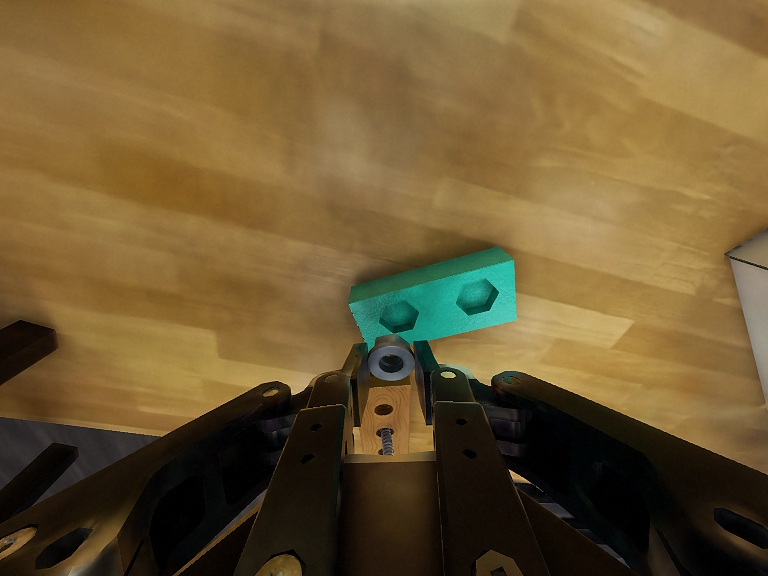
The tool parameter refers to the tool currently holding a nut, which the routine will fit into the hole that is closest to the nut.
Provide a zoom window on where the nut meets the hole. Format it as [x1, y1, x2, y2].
[340, 270, 460, 390]
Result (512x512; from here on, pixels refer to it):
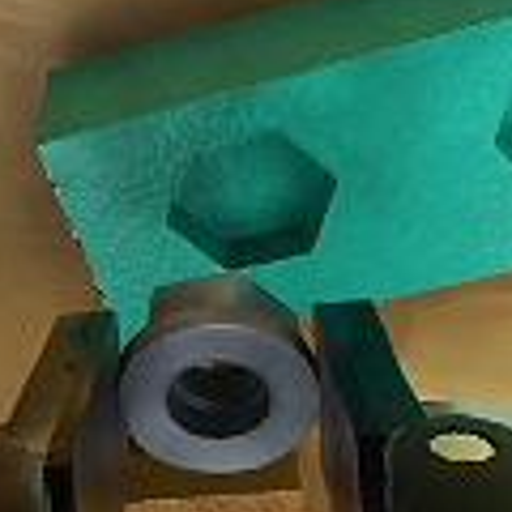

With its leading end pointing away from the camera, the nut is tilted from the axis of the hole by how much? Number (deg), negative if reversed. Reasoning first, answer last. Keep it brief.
Leading end at [216, 331]
10 mm back along its center line: [217, 390]
If it were straight, that would be at [219, 390]
The difference has a component of 1.0 px toward the camera
At about 6.18 px/mm, that's 1.0 / 6.18 = 0.2 mm
Its back end leans asin(0.2 / 10) = 1° that way, so its leading end points away from the camera
Answer: 1

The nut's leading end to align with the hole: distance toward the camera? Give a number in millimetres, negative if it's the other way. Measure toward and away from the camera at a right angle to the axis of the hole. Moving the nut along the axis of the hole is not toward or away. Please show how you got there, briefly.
Leading end at [216, 331], hole at [249, 202]
Gap along the axis ≈ 17.6 mm
Pushed straight in, it lands at [211, 243]
Its miss has a component of 38.2 px away from the camera
Scale that way ≈ 5.79 px/mm
Offset = 38.2 / 5.79 = 6.6 mm
Answer: 6.6

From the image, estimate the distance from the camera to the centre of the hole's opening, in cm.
14.7 cm

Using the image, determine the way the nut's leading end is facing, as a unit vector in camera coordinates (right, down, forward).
[0.00, -0.48, 0.88]

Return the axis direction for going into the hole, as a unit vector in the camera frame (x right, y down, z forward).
[-0.02, -0.49, 0.87]
